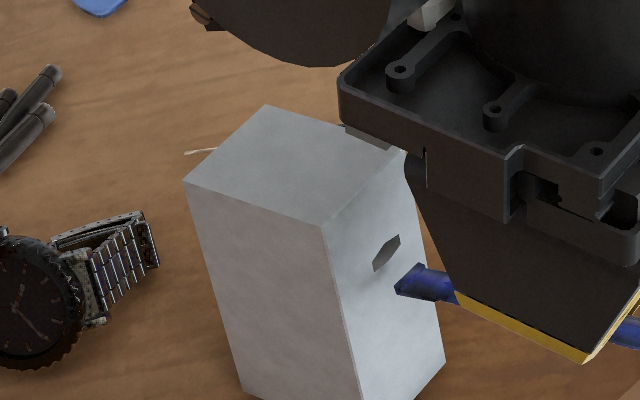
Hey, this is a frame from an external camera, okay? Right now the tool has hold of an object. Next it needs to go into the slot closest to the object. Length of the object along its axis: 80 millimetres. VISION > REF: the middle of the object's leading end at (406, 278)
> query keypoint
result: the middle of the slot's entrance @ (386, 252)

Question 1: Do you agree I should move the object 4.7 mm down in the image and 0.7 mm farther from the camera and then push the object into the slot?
Not yet. That move goes the wrong way. Tilt the object's back end 5.2° down in the image and 7.4° farther from the camera, pivoting on its leading end. Shift the object 4.7 mm up in the image and 0.7 mm farther from the camera. Then slide it straight in.
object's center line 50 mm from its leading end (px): (564, 313)
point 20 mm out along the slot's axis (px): (448, 273)
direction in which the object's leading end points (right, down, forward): [-0.74, -0.14, 0.66]
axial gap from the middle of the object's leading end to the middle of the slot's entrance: 9.0 mm
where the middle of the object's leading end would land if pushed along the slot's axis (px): (379, 268)
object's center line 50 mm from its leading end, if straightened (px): (571, 335)
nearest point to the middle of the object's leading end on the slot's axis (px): (413, 261)
